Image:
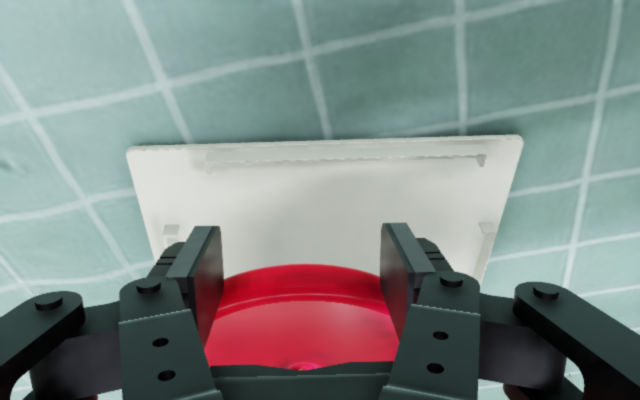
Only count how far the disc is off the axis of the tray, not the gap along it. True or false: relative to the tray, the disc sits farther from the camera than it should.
True
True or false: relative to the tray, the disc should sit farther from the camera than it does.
False
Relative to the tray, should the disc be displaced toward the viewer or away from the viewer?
Toward the viewer
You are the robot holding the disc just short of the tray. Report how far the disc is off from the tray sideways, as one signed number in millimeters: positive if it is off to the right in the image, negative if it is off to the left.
-11.0 mm
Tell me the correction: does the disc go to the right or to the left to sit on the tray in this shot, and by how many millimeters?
To the right, 11.0 millimeters
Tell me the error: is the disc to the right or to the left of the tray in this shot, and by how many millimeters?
To the left, 11.0 millimeters
